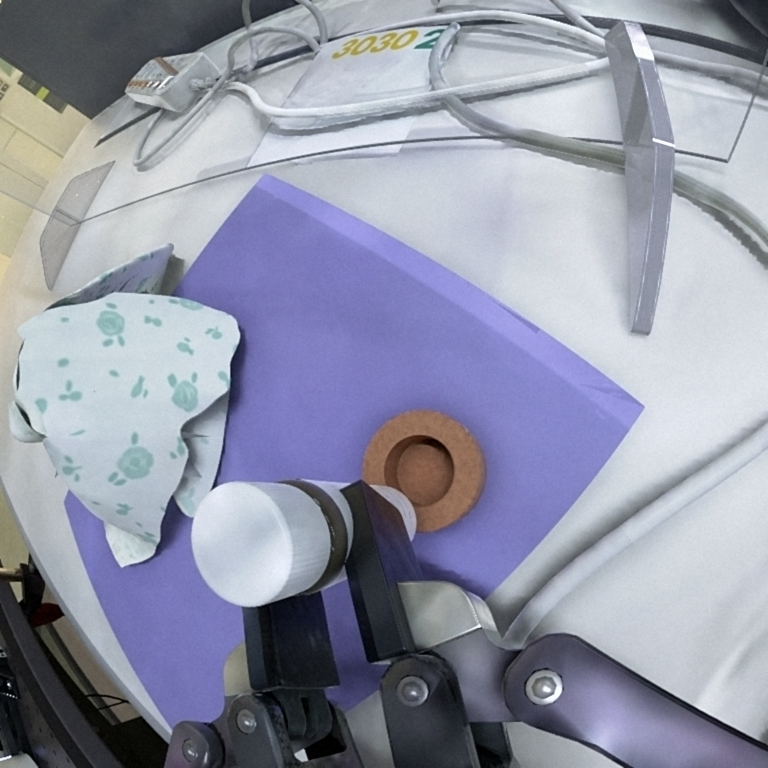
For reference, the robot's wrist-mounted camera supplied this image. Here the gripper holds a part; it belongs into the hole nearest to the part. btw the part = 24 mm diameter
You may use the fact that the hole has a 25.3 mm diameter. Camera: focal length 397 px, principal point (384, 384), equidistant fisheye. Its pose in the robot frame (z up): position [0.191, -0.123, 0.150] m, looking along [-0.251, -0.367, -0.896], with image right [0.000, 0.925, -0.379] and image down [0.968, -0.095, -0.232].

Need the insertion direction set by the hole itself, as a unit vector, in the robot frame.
[0.00, 0.00, -1.00]
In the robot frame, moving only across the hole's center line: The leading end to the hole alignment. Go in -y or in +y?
+y
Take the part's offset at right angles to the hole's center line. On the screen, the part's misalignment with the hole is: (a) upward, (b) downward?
(b) downward
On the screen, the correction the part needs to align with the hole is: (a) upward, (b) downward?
(a) upward
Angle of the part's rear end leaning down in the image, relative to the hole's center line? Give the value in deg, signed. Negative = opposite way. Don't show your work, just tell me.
-1
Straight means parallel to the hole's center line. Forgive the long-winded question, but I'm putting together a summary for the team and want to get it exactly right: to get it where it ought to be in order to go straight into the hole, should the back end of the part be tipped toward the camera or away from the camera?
Away
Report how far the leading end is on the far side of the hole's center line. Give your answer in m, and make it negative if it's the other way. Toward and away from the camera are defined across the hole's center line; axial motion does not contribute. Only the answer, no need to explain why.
0.0113
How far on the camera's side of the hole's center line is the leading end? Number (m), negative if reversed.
-0.0113
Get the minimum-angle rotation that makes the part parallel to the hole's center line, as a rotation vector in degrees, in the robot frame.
[4, 1, 0]
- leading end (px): (383, 521)
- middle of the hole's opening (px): (418, 470)
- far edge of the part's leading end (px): (350, 522)
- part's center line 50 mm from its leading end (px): (311, 534)
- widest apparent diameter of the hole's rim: 73 px
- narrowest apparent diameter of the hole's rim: 70 px
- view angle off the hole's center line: 17°
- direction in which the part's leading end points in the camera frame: [0.31, 0.26, 0.92]
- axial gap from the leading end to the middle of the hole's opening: 0.0071 m
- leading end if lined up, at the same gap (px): (411, 470)
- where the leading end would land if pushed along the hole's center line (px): (391, 519)
